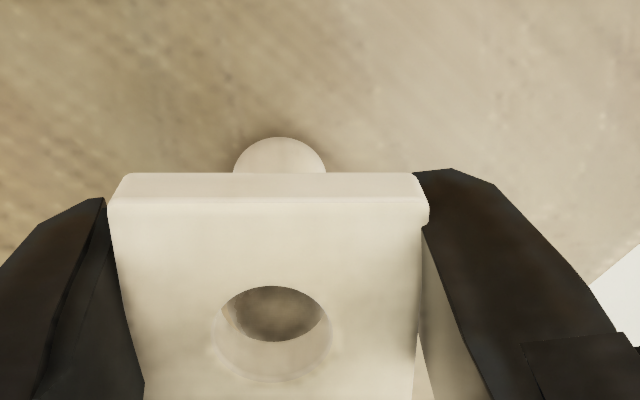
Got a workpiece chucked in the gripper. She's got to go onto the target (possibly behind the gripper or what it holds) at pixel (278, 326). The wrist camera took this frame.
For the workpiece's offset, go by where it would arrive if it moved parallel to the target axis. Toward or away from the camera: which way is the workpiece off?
Toward the camera
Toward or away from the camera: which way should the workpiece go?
Away from the camera
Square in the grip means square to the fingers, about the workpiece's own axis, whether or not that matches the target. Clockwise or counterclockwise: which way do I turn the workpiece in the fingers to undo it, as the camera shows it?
counterclockwise
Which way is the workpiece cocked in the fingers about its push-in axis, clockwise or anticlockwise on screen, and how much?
clockwise, 6°
